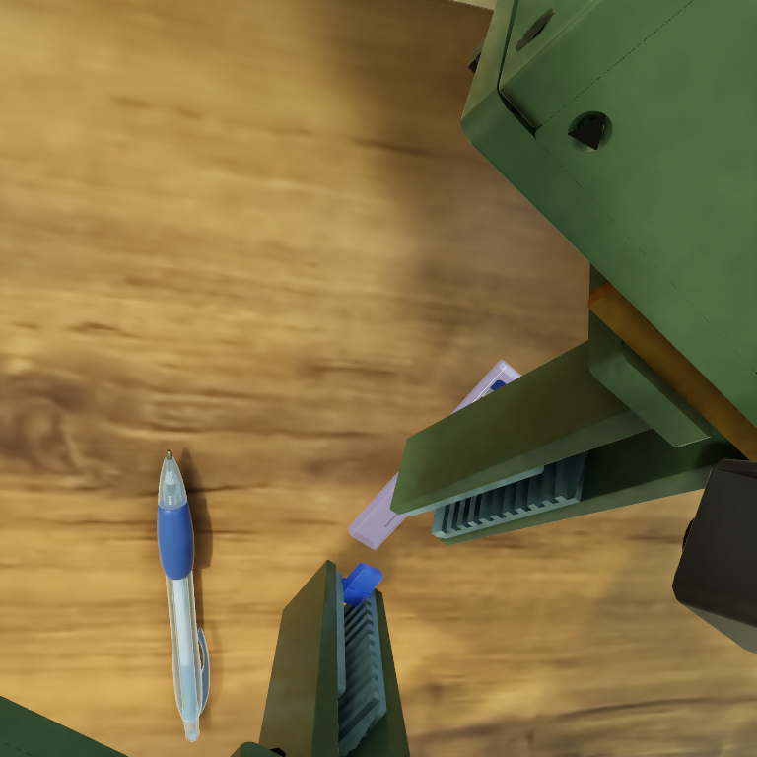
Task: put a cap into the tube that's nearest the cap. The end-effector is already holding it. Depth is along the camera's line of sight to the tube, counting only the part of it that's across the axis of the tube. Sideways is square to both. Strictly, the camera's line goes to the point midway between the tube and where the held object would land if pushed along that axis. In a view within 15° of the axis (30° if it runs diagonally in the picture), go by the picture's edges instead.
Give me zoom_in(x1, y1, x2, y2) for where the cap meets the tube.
zoom_in(330, 500, 440, 610)
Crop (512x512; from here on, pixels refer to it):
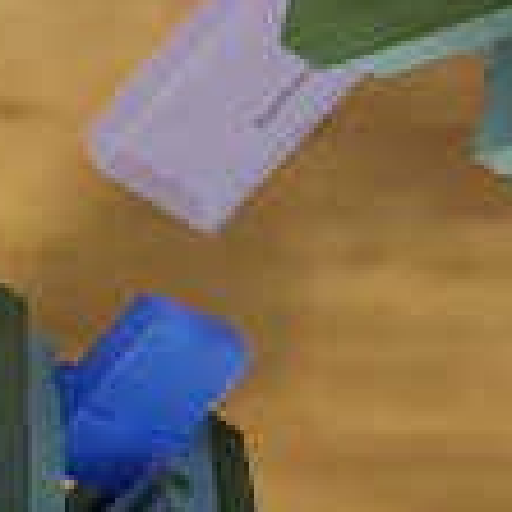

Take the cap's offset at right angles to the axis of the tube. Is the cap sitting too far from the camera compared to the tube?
No

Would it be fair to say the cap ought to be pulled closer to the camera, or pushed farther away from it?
pushed

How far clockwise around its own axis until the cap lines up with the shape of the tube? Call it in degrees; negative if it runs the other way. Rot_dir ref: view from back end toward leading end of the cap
-13

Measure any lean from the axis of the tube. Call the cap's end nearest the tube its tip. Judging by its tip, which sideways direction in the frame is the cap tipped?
Left

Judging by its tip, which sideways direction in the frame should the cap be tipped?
Right
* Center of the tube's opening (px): [147, 180]
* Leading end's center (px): [197, 322]
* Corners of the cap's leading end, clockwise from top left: [138, 284], [234, 323], [255, 359], [159, 321]
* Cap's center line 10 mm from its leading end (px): [103, 433]
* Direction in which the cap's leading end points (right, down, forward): [0.62, -0.77, -0.11]
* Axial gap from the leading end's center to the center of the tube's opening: 3 mm
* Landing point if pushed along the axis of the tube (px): [229, 288]
